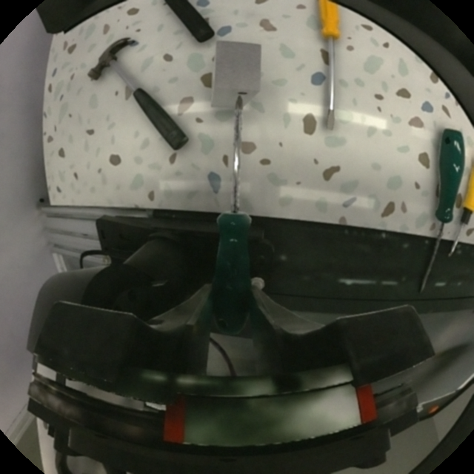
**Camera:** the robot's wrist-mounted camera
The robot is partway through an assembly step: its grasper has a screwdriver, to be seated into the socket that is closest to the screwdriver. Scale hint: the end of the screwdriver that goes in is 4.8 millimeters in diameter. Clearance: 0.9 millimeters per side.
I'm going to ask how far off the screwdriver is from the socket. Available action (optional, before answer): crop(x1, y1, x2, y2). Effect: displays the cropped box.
crop(200, 60, 300, 160)
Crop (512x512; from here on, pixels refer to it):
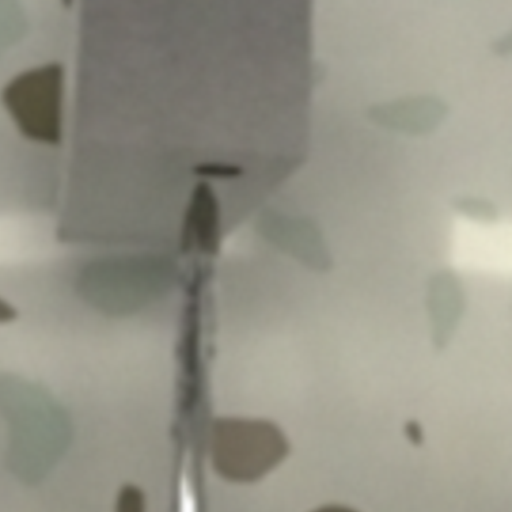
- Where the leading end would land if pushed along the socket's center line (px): (203, 156)
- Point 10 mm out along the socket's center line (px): (214, 243)
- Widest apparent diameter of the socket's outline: 52 px
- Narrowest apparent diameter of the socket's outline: 13 px
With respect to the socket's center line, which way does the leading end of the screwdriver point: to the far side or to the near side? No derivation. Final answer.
Far side
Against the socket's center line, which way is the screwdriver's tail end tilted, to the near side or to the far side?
Near side
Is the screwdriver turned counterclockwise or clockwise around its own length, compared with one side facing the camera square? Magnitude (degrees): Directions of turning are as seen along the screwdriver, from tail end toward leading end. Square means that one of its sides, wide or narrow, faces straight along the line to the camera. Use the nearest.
Unclear from this view: probably between 37 deg clockwise and 7 deg counterclockwise. A closer look or another angle would help.
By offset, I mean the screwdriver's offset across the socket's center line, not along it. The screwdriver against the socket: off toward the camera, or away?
toward the camera
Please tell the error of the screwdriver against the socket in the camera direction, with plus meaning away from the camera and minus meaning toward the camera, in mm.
-7 mm
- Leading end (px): (202, 181)
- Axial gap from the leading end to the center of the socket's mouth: 0.3 cm
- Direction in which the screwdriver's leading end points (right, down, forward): [0.04, -0.96, -0.26]
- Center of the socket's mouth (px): (217, 170)
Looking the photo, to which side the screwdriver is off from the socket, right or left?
Left
